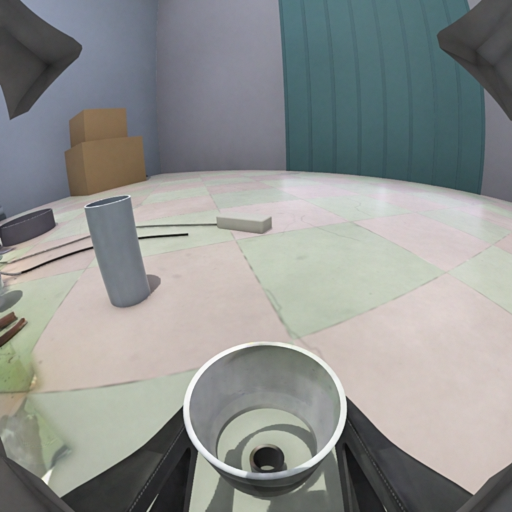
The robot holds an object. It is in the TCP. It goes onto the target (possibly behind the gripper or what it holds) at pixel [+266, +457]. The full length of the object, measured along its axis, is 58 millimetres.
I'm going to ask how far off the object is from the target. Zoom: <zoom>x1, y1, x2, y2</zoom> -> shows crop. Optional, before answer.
<zoom>180, 342, 350, 512</zoom>
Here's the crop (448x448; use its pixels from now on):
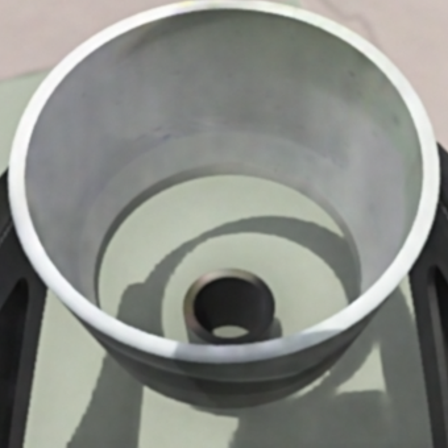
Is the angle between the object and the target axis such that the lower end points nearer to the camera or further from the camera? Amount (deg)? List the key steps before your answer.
Lower end at [227, 282]
50 mm back along its center line: [224, 181]
If it were straight, that would be at [225, 152]
The difference has a component of 28.3 px nearer to the camera
At about 5.93 px/mm, that's 28.3 / 5.93 = 4.8 mm
Its tail end leans asin(4.8 / 50) = 6° that way, so its lower end points further from the camera
So: Further, 6 deg
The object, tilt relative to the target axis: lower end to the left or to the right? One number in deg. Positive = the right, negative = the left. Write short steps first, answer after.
Lower end at [227, 282]
50 mm back along its center line: [224, 181]
If it were straight, that would be at [225, 152]
The difference has a component of 1.8 px to the left
At about 7.42 px/mm, that's 1.8 / 7.42 = 0.2 mm
Its tail end leans asin(0.2 / 50) = 0° that way
So: 0
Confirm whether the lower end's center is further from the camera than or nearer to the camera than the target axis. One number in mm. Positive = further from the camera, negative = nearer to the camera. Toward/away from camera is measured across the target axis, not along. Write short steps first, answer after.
Lower end at [227, 282], target at [228, 305]
Gap along the axis ≈ 3.9 mm
Pushed straight on, it lands at [228, 288]
Its miss has a component of 16.9 px further from the camera
Scale that way ≈ 4.32 px/mm
Offset = 16.9 / 4.32 = 3.9 mm
So: 3.9
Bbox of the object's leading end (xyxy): [89, 167, 367, 408]
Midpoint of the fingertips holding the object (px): [227, 180]
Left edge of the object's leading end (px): [89, 278]
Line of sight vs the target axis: 20 deg
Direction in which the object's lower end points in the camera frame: [0.04, 0.87, 0.49]
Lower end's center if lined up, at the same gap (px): [228, 299]
